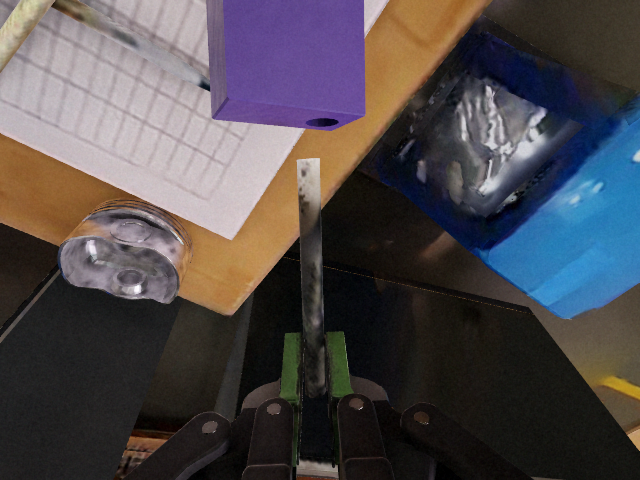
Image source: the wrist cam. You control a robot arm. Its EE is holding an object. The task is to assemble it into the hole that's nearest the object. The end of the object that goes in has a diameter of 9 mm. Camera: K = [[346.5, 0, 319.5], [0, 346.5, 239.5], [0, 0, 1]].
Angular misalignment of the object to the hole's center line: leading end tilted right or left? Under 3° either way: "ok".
ok
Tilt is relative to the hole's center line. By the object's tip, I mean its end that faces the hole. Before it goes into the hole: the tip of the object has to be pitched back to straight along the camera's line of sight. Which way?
Away from the lens
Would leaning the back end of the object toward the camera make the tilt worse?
No
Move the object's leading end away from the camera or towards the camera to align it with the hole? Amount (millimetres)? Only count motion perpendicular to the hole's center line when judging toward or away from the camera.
Towards, 1.8 mm
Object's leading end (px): (308, 158)
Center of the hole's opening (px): (322, 122)
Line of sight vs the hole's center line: 76°
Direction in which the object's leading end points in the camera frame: [-0.03, -0.98, -0.17]
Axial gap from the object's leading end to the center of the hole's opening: 13.2 mm
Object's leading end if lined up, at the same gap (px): (322, 157)
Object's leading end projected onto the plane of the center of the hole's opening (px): (307, 124)
